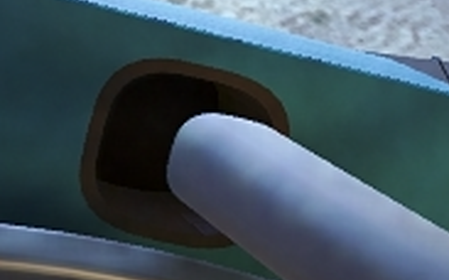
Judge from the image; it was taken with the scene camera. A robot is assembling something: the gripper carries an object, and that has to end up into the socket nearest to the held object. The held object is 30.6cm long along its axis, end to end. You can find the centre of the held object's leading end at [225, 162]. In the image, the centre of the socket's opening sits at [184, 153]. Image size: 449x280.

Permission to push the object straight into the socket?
Yes. It's lined up and straight, so guide it straight in.
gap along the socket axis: 11.5 mm
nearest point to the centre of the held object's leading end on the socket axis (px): [213, 175]
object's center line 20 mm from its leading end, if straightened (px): [284, 205]
